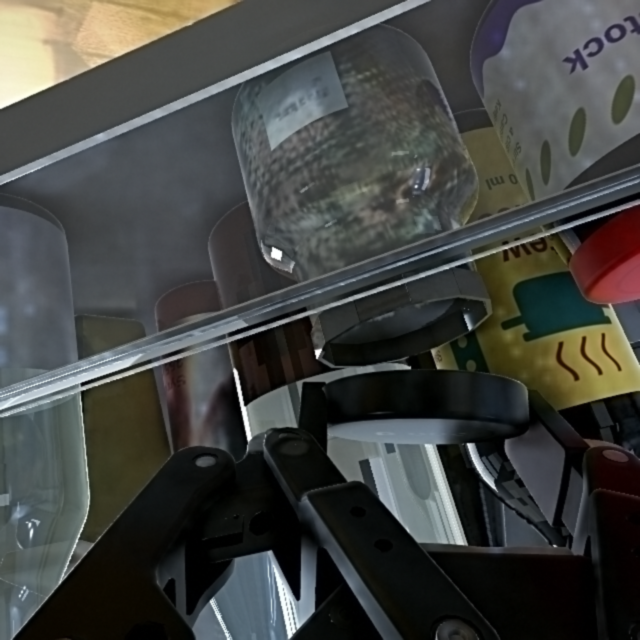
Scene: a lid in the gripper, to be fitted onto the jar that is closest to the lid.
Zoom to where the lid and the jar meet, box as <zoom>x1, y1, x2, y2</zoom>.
<zoom>230, 170, 620, 560</zoom>
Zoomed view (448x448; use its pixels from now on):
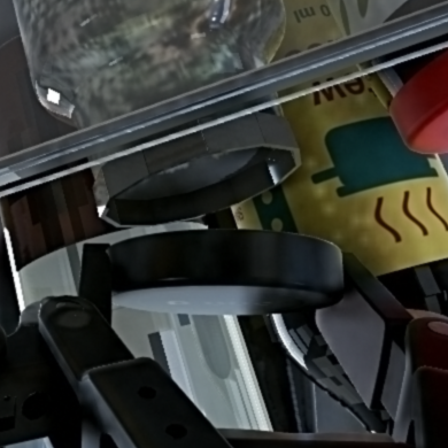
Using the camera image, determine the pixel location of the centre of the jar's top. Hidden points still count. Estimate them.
(200, 191)
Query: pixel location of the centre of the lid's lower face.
(218, 255)
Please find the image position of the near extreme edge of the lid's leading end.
(211, 227)
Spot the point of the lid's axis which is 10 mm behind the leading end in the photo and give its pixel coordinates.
(219, 294)
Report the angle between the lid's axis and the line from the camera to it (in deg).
78.6 degrees
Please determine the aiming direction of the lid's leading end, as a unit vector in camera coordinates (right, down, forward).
[0.03, -0.95, 0.32]
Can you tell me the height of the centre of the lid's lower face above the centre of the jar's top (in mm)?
15 mm
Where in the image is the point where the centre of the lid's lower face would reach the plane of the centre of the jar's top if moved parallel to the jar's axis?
(201, 200)
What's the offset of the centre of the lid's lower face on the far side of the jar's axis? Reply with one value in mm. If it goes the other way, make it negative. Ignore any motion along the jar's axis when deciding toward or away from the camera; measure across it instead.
8
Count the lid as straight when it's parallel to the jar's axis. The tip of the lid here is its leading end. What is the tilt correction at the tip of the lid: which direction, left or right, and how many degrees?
Left, 15.1°
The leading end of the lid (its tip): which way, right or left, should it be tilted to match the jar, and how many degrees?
Left, 15.1°
